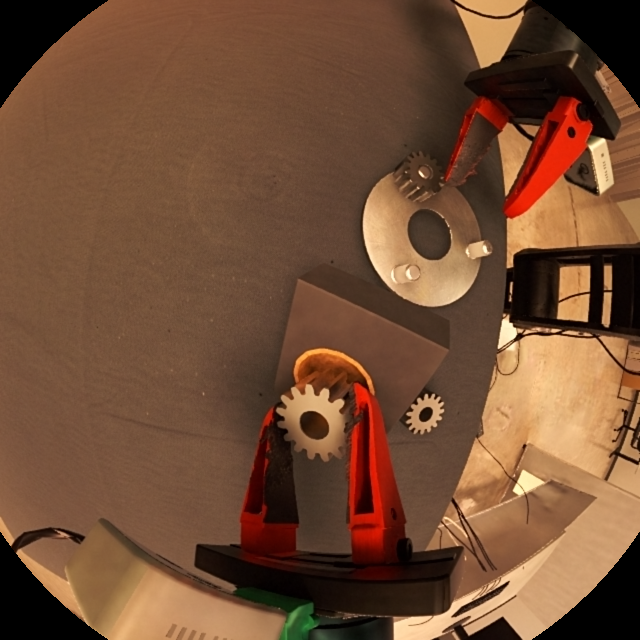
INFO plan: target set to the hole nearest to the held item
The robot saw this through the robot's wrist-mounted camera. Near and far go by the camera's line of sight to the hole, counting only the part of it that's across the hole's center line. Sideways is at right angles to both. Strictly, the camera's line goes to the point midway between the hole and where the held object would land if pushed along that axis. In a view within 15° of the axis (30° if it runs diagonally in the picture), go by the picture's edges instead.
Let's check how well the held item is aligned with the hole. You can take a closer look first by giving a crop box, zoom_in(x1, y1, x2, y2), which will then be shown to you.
zoom_in(270, 310, 440, 480)
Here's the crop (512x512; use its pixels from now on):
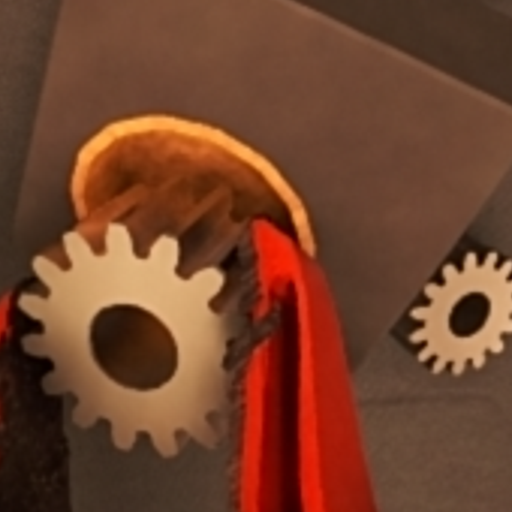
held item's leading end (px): (190, 285)
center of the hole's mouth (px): (186, 229)
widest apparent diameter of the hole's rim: 233 px
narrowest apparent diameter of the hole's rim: 162 px
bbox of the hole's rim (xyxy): [82, 129, 300, 314]
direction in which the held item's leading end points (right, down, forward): [0.40, -0.10, 0.91]
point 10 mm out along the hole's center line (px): (165, 262)
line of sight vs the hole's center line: 46°
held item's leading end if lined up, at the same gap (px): (169, 256)
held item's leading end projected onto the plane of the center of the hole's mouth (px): (207, 257)
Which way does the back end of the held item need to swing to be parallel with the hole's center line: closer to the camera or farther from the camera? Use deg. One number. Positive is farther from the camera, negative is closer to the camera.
18
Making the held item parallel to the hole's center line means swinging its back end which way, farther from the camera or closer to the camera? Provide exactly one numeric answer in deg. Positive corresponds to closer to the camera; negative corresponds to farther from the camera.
-18
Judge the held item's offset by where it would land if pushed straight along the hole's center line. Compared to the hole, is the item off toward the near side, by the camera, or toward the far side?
Toward the far side, 3.8 mm.
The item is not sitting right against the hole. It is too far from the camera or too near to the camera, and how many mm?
Too far from the camera, by 3.8 mm.
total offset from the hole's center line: 7.2 mm
